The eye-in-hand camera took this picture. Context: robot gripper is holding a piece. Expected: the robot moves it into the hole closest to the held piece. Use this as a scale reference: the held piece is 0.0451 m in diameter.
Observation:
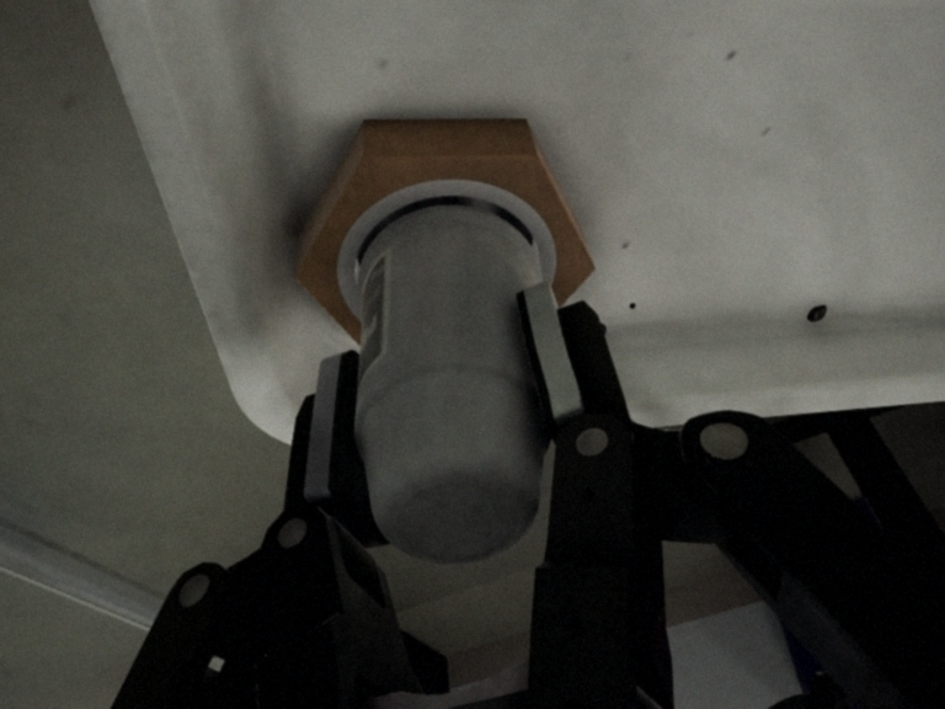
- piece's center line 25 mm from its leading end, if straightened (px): (459, 360)
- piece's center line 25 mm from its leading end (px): (451, 348)
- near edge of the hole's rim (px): (438, 196)

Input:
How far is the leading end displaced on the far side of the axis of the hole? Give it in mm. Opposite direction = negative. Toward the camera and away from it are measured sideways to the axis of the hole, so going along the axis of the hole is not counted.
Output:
+1
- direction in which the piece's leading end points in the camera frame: [-0.04, -0.61, 0.79]

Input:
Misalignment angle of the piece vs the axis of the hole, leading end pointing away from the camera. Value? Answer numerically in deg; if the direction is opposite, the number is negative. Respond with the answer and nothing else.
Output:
+9

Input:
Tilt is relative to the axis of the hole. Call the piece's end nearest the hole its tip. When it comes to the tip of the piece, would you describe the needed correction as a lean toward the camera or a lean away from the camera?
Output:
Toward
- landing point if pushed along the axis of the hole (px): (449, 277)

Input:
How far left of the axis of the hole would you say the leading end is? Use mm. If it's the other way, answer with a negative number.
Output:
0
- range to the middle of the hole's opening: 17.7 cm
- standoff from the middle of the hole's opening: 4 mm
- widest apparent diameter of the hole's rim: 185 px
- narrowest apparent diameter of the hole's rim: 143 px
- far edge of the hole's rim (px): (456, 339)
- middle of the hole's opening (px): (448, 274)

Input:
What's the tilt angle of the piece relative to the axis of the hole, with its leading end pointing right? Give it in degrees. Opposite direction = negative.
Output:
+3

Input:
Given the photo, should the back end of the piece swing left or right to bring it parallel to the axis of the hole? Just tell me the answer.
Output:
right
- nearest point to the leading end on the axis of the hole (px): (449, 284)
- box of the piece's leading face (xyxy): [358, 203, 541, 358]
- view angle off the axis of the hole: 40°
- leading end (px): (450, 287)
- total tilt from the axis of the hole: 9°
